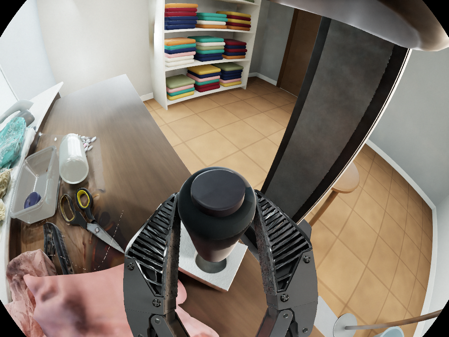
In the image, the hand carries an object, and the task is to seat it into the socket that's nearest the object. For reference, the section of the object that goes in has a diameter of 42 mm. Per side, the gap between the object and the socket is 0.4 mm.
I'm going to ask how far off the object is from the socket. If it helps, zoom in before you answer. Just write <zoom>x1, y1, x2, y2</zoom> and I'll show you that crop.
<zoom>150, 190, 280, 320</zoom>
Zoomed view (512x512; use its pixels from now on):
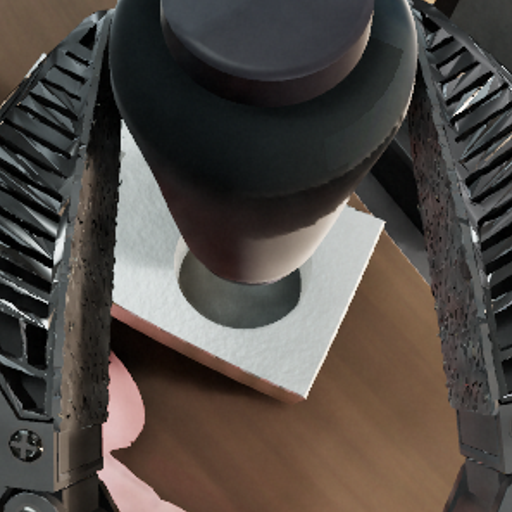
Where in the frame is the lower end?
[251, 227]
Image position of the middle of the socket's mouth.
[243, 263]
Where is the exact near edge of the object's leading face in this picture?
[240, 285]
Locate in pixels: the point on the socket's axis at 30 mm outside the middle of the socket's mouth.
[247, 237]
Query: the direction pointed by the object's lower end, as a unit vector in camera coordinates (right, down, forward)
[-0.07, 0.64, 0.77]
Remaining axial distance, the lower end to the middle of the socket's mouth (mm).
Can't tell exactly from nearly end-on: about 2 to 25 mm. A look from the side would help.
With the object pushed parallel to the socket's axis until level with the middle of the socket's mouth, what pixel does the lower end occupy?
[249, 236]
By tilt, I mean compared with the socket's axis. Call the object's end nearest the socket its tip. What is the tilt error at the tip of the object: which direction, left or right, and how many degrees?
Right, 2°
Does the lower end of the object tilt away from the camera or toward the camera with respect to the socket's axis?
Away
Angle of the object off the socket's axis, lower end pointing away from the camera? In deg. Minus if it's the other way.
3
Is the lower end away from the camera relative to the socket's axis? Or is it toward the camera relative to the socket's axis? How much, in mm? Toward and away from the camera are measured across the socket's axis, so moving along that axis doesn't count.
Away, 9.1 mm
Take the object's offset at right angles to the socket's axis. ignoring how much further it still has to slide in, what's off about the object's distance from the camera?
it's too far
